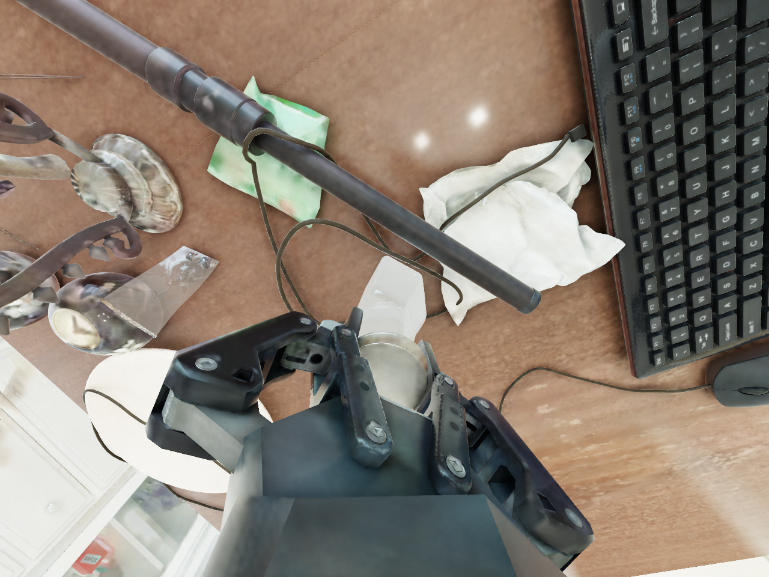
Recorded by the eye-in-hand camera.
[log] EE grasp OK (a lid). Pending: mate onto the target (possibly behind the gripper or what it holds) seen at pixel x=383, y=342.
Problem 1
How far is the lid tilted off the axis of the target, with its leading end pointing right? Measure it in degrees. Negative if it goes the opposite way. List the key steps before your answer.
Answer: Leading end at [383, 368]
10 mm back along its center line: [382, 381]
If it were straight, that would be at [382, 381]
The difference has a component of 0.3 px right
At about 2.05 px/mm, that's 0.3 / 2.05 = 0.1 mm
Its back end leans asin(0.1 / 10) = 1° that way, so its leading end points left
Final answer: -1
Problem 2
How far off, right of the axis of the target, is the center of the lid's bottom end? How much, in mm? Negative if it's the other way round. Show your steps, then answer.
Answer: Leading end at [383, 368], target at [383, 342]
Gap along the axis ≈ 23.7 mm
Pushed straight on, it lands at [386, 343]
Its miss has a component of 3.6 px right
Scale that way ≈ 1.66 px/mm
Offset = 3.6 / 1.66 = 2.2 mm
Final answer: 2.2
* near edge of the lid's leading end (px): [388, 330]
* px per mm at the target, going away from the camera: 1.4
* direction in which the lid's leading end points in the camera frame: [0.05, -0.35, 0.94]
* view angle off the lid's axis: 37°
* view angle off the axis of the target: 33°
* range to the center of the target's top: 17.0 cm
